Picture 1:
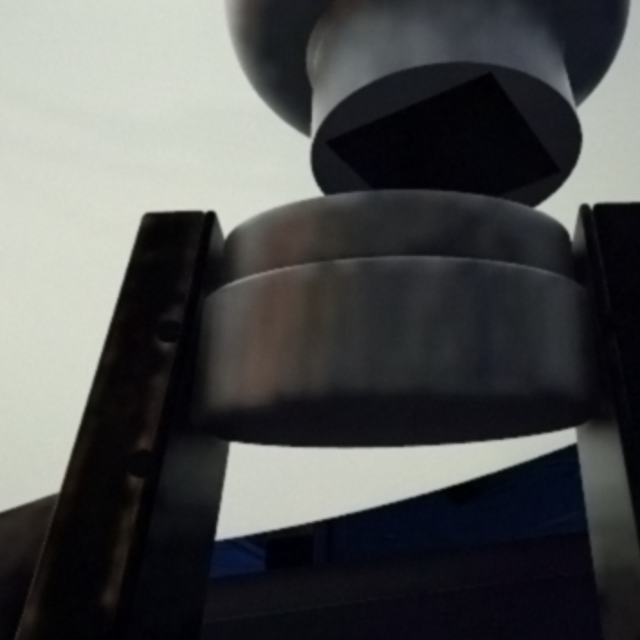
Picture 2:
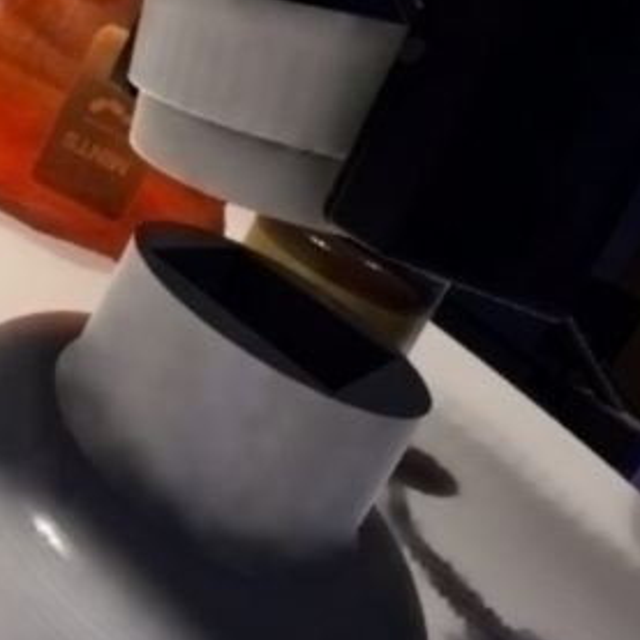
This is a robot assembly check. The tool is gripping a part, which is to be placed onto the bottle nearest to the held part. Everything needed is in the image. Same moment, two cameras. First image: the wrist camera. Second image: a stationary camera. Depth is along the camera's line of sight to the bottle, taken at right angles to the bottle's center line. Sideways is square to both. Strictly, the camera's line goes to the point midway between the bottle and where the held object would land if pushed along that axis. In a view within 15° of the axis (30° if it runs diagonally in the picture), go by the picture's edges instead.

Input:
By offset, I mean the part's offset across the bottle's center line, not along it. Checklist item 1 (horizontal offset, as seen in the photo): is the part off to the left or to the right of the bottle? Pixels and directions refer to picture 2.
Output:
Left

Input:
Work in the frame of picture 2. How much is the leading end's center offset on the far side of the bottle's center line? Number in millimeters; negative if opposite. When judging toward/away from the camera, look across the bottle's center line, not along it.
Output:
4.3

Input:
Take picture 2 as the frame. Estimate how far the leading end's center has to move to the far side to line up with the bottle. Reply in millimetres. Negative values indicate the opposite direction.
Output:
-4.3

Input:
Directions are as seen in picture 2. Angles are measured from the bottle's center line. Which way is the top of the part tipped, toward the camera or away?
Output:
toward

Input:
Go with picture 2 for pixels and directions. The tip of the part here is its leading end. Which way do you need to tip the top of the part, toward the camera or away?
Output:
away

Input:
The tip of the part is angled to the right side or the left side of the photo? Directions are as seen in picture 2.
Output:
It is angled to the right side.

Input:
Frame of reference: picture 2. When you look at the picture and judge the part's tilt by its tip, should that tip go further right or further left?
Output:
The tip should go further left.
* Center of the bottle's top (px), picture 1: [448, 158]
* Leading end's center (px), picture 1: [400, 254]
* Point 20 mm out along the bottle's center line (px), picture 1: [465, 314]
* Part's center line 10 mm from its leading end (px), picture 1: [400, 351]
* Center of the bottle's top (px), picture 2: [277, 303]
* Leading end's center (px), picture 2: [298, 171]
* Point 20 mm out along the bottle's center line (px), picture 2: [375, 127]
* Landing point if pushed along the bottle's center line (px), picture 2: [244, 271]
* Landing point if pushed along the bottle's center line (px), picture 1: [395, 163]

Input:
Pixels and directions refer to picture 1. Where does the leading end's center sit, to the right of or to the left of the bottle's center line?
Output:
Left

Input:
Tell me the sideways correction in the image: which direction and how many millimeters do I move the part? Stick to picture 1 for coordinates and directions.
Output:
Right, 6.2 mm

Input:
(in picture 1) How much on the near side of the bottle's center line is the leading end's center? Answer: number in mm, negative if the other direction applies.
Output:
-0.1
